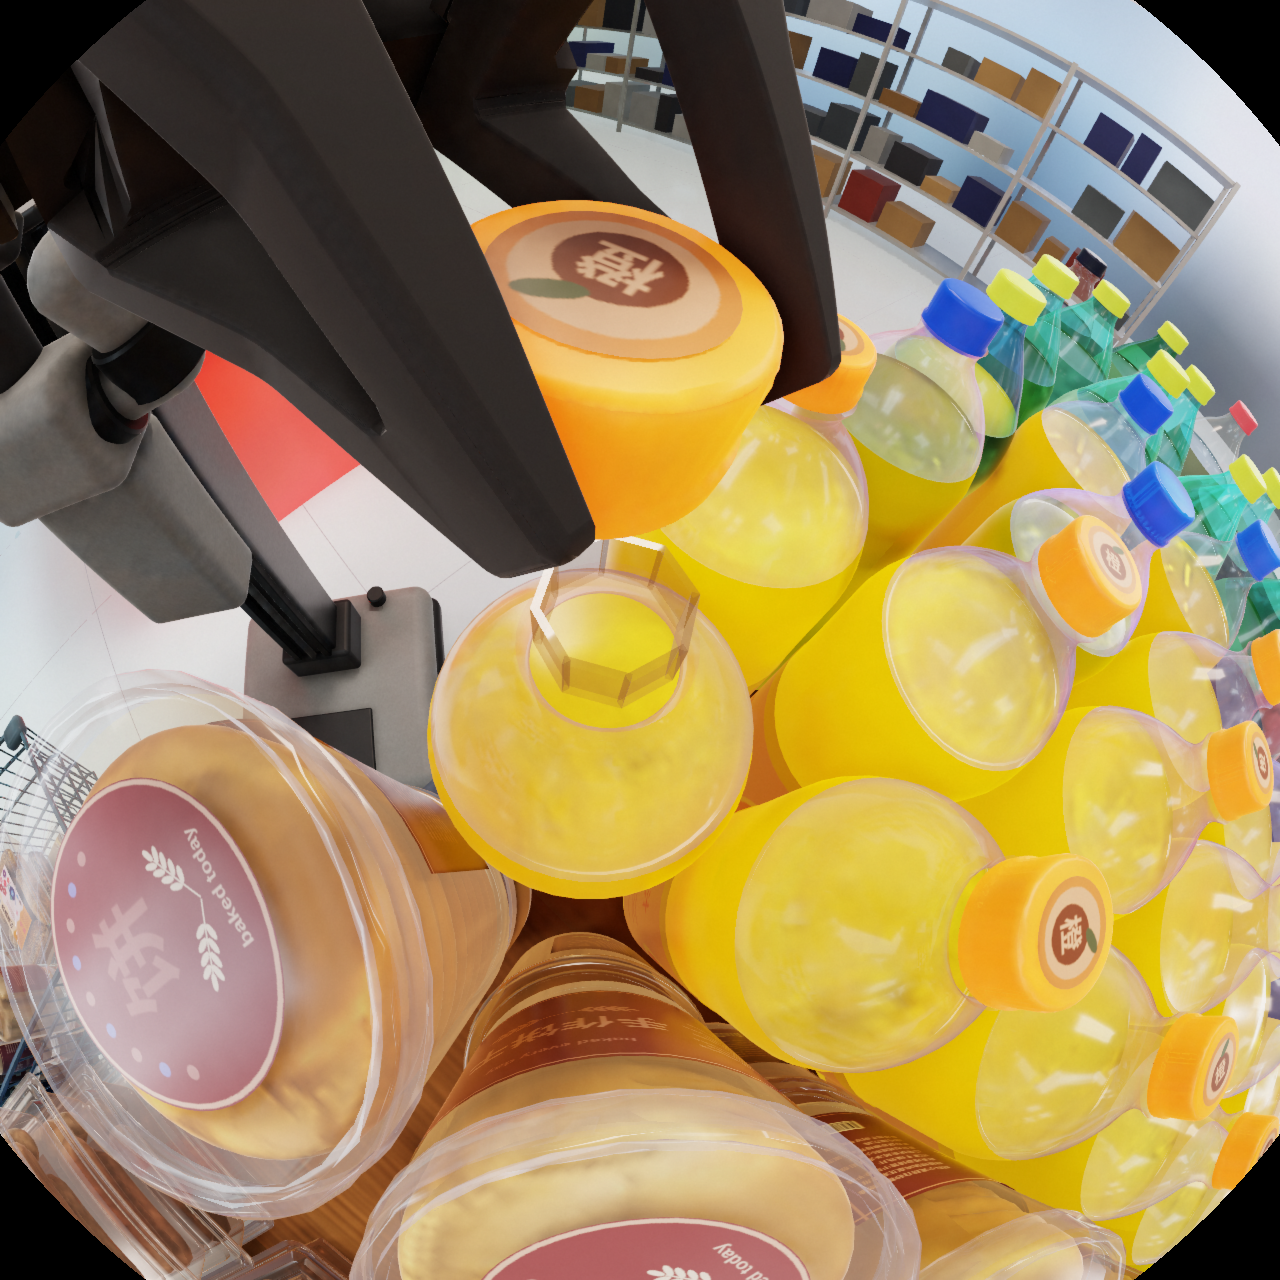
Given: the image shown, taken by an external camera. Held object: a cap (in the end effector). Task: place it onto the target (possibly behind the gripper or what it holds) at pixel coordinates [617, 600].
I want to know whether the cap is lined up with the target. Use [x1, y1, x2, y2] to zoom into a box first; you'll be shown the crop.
[370, 110, 1000, 740]
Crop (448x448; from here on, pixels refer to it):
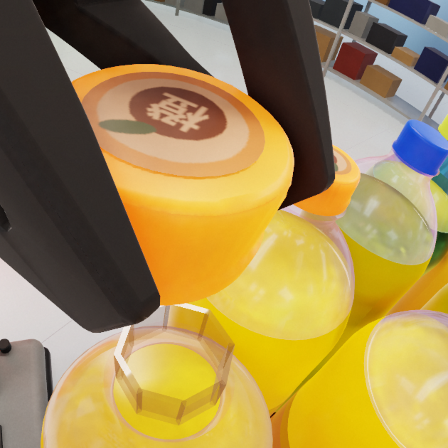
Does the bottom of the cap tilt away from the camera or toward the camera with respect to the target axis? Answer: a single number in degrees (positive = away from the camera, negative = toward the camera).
5
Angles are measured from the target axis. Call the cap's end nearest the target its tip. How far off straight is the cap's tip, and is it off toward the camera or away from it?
5°, away from the camera
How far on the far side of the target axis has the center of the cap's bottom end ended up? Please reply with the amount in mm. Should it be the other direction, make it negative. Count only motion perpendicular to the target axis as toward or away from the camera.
2.6
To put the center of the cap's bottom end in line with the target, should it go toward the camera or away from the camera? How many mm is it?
Toward, 2.6 mm
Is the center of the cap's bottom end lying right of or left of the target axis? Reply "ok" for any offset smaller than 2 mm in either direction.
Left
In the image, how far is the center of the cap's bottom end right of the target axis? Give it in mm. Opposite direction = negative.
-7.2
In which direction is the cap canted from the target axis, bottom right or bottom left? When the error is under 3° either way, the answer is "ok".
Left
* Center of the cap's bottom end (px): (151, 208)
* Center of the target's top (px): (175, 348)
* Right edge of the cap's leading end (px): (257, 232)
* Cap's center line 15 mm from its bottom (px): (172, 124)
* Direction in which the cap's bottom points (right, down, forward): [-0.24, 0.31, 0.92]
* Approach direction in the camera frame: [-0.13, 0.40, 0.91]
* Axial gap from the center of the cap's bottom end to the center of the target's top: 35.8 mm
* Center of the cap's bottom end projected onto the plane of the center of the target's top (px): (143, 334)
